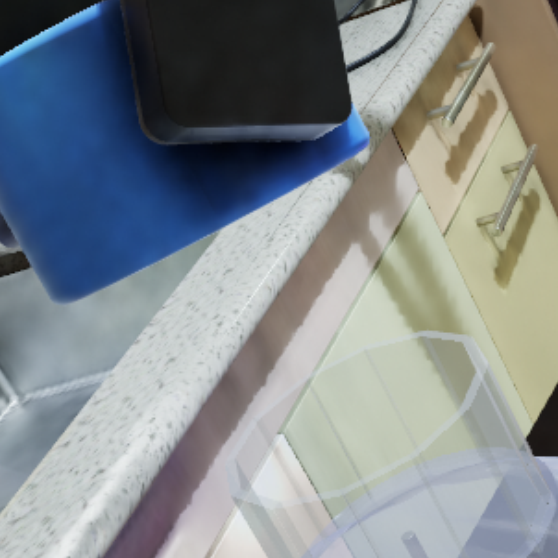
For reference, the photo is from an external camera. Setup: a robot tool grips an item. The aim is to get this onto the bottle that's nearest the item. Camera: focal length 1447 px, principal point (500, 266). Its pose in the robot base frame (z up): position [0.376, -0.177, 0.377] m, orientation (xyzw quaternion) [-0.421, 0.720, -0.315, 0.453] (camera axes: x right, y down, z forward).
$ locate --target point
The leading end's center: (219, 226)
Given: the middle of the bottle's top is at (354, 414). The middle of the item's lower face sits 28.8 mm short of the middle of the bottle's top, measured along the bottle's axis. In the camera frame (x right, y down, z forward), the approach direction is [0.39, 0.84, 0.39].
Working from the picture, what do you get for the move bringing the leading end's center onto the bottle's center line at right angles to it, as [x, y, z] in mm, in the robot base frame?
[-2.9, -3.8, 0.0]

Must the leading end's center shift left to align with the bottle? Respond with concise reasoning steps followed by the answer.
Leading end at (219, 226), bottle at (354, 414)
Gap along the axis ≈ 28.8 mm
Pushed straight on, it lands at (324, 418)
Its miss has a component of 28.3 px left
Scale that way ≈ 8.03 px/mm
Offset = 28.3 / 8.03 = 3.5 mm
Final answer: No

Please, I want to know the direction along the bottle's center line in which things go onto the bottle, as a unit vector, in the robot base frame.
[0.00, 0.00, -1.00]

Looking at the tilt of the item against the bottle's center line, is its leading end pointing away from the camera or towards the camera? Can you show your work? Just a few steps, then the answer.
If it were straight, the item would be seen about 73° from end-on
It's seen about 88° from end-on
Its tail end leans 88 - 73 = 15° away from the camera, so its leading end points towards the camera
Final answer: Towards

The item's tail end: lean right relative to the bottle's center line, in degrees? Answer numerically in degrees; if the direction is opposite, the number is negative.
0

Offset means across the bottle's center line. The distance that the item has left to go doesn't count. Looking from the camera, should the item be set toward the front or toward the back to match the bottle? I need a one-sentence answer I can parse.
It should be set toward the front.

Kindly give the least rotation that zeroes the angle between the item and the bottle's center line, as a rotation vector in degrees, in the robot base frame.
[2, -14, 0]

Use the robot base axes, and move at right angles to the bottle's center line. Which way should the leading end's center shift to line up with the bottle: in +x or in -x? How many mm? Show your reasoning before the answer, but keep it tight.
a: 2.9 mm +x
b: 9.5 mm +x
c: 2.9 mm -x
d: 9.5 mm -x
Move right ≈ 3.5 mm, along [0.08, -1.00, 0.00]
Move away from the camera ≈ -3.2 mm, along [1.00, 0.08, 0.00]
x: 3.5 × 0.08 + -3.2 × 1.0 = -2.9 mm
Final answer: c

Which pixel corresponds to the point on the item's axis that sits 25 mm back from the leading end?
(114, 36)

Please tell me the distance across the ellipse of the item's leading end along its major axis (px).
356 px

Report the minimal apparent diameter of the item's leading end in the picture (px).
15 px

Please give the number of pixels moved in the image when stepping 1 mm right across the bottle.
8.1

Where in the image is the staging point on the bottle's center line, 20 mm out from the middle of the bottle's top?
(282, 281)

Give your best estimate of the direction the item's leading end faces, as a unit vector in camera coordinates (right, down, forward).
[0.46, 0.88, 0.15]

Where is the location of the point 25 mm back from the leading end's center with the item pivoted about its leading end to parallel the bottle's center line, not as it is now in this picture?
(115, 37)

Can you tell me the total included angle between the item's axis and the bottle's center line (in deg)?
14°
